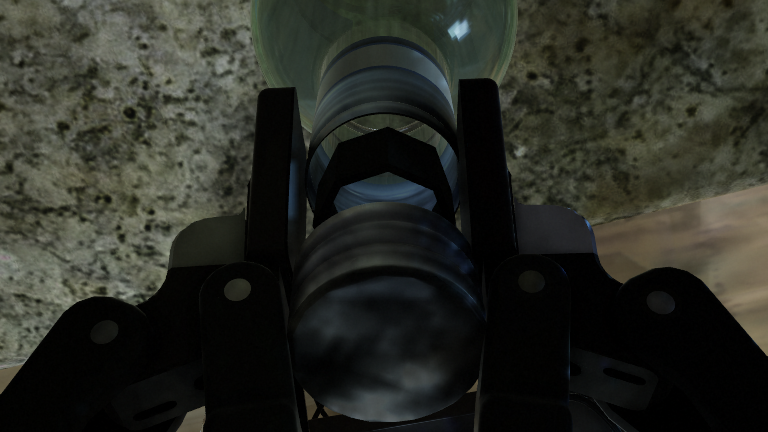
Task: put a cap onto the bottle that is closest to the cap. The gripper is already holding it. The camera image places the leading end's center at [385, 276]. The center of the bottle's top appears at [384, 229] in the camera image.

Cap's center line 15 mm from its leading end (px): [387, 338]
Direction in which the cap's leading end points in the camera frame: [-0.02, -0.55, 0.83]
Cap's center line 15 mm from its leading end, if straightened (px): [385, 332]
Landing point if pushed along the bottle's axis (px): [385, 244]
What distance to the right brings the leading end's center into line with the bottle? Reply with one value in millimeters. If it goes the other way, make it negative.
-0.1
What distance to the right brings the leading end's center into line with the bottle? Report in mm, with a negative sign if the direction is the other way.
-0.1
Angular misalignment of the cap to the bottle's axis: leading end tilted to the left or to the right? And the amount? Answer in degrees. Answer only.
Left, 1 deg
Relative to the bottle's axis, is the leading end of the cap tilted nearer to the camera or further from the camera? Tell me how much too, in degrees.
Nearer, 4 deg
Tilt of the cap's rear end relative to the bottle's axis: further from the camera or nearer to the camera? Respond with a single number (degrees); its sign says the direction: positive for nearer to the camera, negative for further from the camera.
-4
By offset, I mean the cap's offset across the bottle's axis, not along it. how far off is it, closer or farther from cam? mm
farther, 3.1 mm
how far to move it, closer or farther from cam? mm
closer, 3.1 mm
